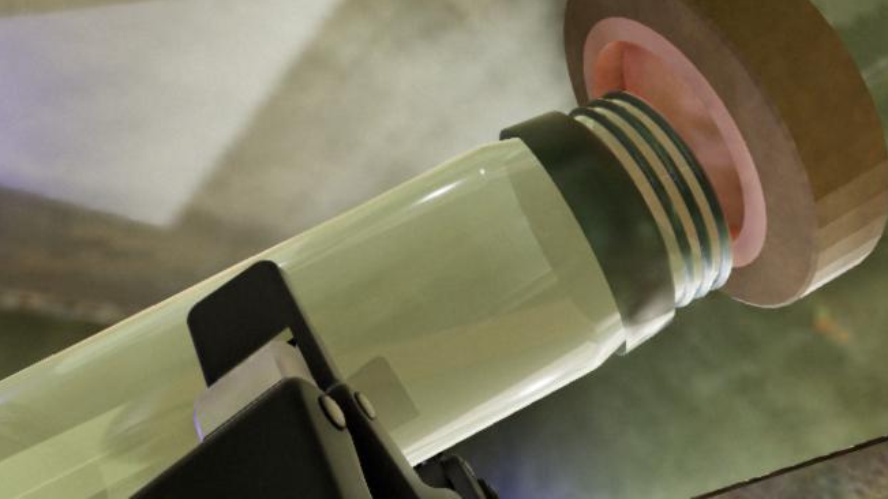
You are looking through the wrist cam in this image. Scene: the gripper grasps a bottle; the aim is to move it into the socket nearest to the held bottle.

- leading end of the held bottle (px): (655, 189)
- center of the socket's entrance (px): (658, 147)
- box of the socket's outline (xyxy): [594, 41, 744, 246]
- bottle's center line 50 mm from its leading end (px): (500, 269)
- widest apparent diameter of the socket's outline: 234 px
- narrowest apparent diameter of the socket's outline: 100 px
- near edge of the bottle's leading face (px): (706, 166)
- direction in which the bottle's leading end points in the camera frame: [0.89, -0.45, 0.07]
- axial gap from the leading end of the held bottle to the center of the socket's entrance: 6.0 mm
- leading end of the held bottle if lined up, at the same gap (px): (640, 158)
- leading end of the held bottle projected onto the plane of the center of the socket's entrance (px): (673, 179)
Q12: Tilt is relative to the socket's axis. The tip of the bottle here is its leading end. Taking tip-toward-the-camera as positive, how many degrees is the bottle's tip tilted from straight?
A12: -1.6 degrees
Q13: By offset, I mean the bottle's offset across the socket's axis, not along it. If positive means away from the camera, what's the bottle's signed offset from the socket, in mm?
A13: +2.8 mm
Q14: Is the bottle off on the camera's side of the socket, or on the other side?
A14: the other side
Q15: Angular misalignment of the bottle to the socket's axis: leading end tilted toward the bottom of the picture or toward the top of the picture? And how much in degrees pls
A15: down, 2.6°
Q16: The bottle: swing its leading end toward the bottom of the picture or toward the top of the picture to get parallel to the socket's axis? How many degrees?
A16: up, 2.6°
